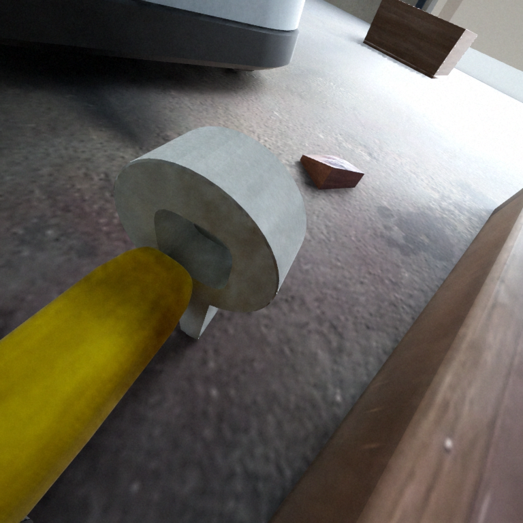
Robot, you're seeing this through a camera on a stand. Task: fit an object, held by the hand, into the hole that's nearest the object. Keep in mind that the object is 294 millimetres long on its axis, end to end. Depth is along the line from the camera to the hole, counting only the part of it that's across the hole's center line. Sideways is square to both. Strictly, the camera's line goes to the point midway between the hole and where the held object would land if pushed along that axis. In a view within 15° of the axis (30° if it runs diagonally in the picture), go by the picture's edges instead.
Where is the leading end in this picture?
(171, 268)
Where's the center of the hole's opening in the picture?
(192, 253)
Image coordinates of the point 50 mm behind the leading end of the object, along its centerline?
(50, 390)
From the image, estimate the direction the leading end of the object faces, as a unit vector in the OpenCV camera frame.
[0.47, -0.68, 0.56]
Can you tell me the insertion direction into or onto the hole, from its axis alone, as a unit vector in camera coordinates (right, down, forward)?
[0.42, -0.66, 0.62]
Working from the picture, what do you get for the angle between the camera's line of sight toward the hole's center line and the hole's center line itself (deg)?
60 deg
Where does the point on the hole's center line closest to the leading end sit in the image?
(188, 258)
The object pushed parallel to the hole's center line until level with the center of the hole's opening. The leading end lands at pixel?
(175, 264)
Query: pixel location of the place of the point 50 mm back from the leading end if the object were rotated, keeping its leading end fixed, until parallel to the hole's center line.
(50, 393)
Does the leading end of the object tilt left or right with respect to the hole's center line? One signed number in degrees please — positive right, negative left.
1
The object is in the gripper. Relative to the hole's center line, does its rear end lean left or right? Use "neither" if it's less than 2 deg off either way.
neither
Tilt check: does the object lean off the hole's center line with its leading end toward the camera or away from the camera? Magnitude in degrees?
Toward, 5 deg
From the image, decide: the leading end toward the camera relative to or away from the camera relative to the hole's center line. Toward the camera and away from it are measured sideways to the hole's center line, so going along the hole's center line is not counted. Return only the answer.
Away
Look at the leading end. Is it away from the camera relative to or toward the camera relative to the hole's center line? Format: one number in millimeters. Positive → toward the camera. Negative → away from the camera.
-16
